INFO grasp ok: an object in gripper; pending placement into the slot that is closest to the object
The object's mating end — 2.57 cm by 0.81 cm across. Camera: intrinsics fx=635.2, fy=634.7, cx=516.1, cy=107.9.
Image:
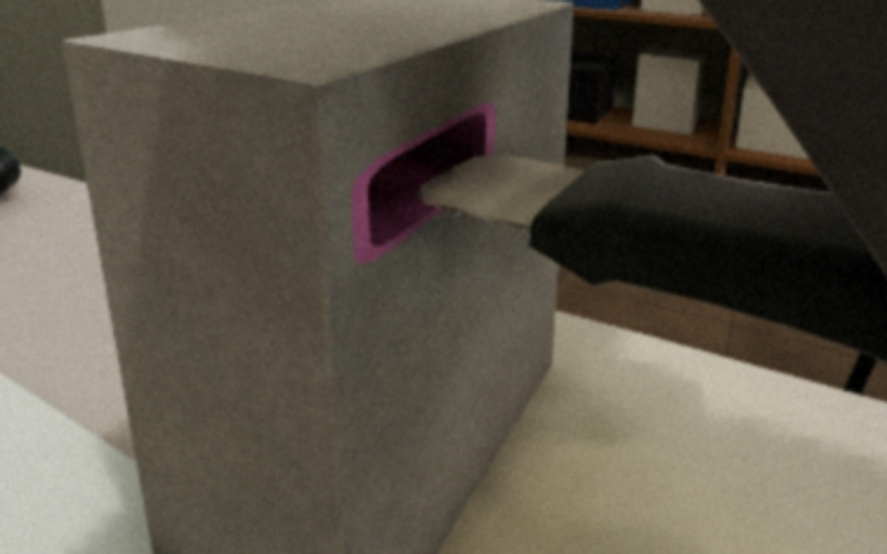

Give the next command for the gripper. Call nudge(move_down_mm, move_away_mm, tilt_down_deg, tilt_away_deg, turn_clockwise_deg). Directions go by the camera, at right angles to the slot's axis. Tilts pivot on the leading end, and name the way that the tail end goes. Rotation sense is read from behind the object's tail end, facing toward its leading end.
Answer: nudge(0.4, 0.1, 0, -1, -5)

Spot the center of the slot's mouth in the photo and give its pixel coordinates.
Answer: [435, 172]

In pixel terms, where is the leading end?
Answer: [448, 171]

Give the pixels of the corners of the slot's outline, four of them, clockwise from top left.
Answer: [367, 172], [486, 107], [485, 172], [370, 256]

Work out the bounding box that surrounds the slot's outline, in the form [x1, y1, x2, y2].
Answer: [367, 107, 486, 256]

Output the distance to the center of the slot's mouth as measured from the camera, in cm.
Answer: 8.2 cm

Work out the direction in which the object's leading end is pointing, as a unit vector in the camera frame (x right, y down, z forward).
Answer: [-0.91, -0.16, 0.38]

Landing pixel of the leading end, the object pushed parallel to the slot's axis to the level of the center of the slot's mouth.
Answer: [436, 168]
